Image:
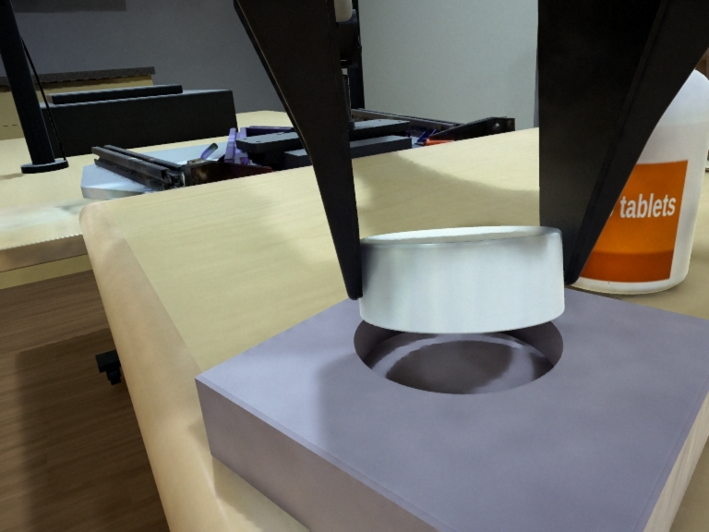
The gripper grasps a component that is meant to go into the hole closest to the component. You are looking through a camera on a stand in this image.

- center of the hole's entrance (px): (454, 334)
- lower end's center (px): (458, 309)
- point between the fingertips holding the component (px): (461, 290)
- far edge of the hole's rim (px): (454, 292)
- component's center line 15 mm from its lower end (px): (455, 242)
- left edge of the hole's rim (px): (355, 332)
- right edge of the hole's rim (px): (561, 336)
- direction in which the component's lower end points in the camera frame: [0.07, 0.99, 0.12]
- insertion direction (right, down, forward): [0.07, 0.93, 0.36]
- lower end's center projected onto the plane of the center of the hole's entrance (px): (458, 334)
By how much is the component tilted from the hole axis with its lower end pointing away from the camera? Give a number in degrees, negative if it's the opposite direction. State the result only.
-14
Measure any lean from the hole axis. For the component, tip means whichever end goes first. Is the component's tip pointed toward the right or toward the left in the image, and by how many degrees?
Toward the right, 2°
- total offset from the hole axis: 1 mm
